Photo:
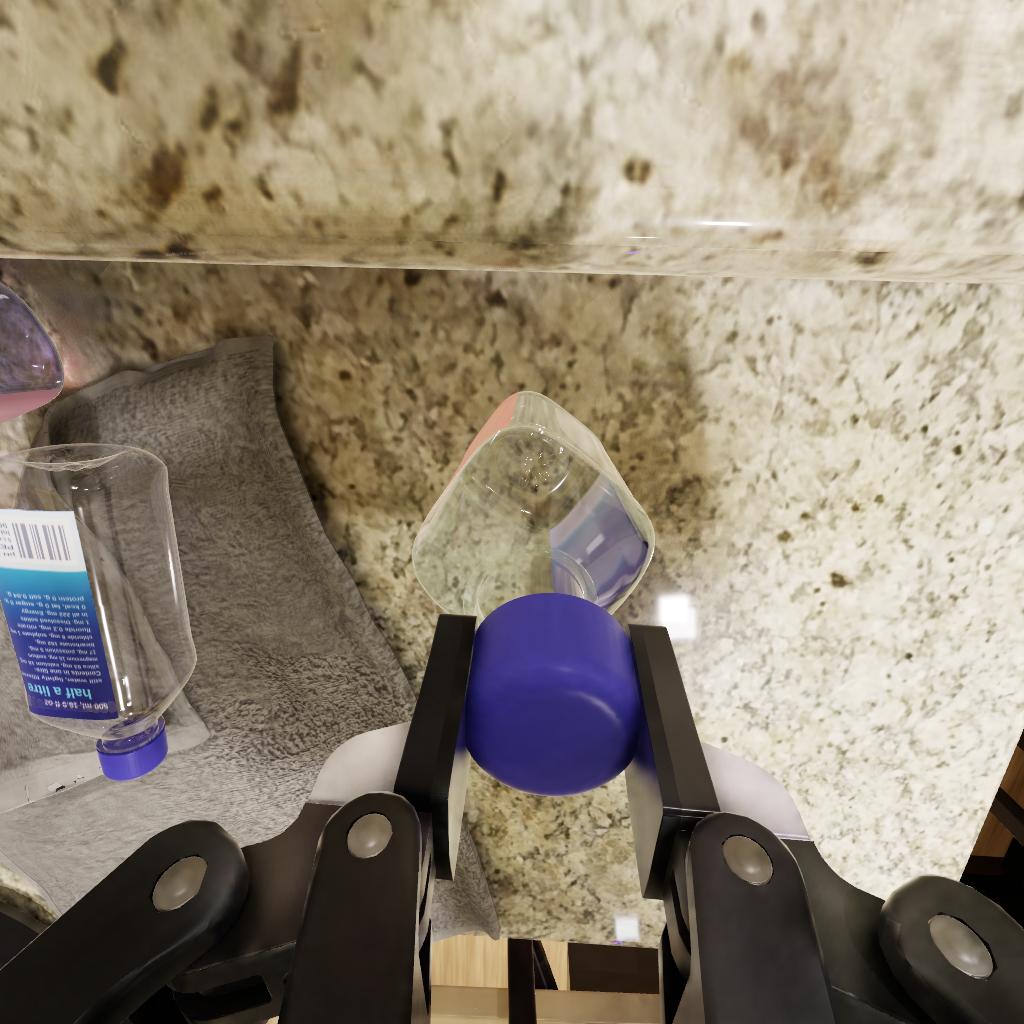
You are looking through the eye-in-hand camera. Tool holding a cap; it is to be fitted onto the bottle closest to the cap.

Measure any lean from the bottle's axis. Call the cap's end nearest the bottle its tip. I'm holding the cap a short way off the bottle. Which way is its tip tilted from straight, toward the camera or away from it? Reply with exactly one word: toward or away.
toward

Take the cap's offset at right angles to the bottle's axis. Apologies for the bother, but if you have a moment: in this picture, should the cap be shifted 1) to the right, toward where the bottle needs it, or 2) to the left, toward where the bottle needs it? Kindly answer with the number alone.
2
